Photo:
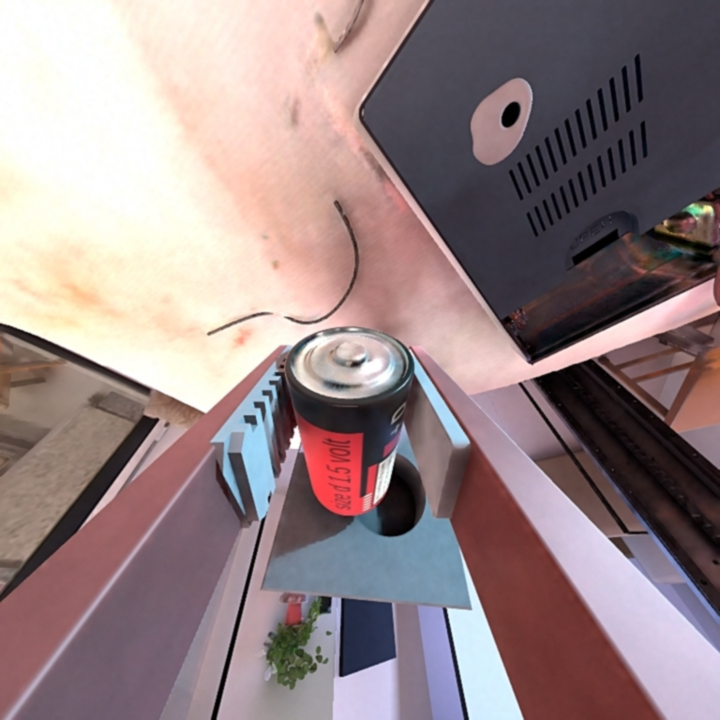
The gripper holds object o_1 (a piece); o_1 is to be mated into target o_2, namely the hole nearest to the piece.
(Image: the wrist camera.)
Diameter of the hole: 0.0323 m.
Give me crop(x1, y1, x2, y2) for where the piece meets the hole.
crop(180, 310, 460, 590)
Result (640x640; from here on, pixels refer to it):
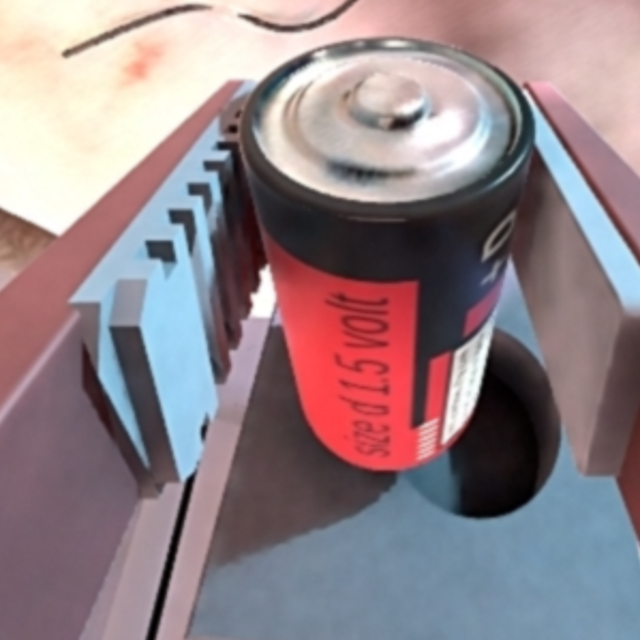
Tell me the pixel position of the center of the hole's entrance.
(471, 407)
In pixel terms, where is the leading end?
(390, 367)
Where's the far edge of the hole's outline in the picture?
(475, 321)
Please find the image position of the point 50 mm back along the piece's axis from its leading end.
(388, 156)
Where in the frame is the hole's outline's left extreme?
(385, 394)
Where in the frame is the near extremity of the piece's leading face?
(373, 471)
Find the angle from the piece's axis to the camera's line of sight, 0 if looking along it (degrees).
26°
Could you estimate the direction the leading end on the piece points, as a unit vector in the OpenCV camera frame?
[-0.02, 0.80, 0.60]
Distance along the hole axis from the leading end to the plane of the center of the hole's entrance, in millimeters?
9.5 mm
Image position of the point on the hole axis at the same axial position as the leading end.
(476, 389)
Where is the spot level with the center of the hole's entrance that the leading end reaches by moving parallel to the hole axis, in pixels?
(391, 387)
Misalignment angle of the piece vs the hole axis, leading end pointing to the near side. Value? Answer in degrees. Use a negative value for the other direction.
6
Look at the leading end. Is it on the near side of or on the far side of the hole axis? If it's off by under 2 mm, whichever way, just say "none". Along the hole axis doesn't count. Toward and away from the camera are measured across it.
none
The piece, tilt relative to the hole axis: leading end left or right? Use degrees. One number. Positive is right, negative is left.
0
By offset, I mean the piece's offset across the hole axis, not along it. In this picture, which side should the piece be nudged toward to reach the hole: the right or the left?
It should be nudged toward the right.
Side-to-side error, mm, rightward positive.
-15.3 mm
